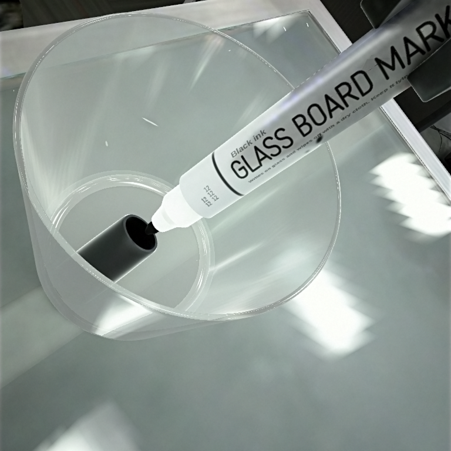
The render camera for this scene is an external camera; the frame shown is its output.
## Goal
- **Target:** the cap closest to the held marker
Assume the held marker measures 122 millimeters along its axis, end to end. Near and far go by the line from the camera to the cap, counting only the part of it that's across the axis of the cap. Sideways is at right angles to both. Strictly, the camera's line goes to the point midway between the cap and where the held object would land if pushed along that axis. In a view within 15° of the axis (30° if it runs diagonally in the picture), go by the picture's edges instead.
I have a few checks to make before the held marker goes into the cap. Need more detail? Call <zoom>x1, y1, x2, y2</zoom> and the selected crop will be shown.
<zoom>90, 180, 200, 290</zoom>
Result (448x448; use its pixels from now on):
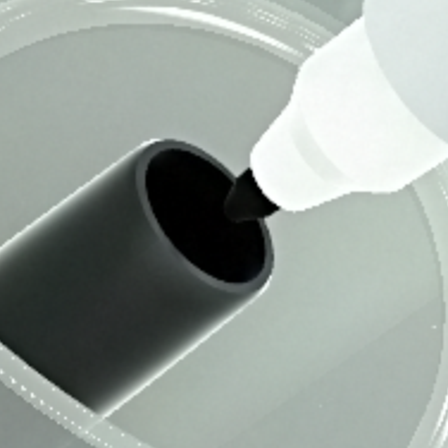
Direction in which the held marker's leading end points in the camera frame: [-0.76, 0.48, 0.45]
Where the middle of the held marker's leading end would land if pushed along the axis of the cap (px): [206, 230]
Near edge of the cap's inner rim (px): [171, 242]
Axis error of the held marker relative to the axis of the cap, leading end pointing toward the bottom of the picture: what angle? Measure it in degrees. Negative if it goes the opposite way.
-1.2
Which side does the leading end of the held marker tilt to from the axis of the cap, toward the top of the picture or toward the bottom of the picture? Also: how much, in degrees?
1.2° up
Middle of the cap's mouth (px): [207, 215]
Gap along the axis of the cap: 2.8 mm
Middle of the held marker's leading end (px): [229, 213]
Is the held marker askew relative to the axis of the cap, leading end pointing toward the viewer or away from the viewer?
Away
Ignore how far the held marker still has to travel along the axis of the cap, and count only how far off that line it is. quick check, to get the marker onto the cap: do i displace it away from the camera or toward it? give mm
away from the camera, 1.5 mm
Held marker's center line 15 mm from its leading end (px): [354, 124]
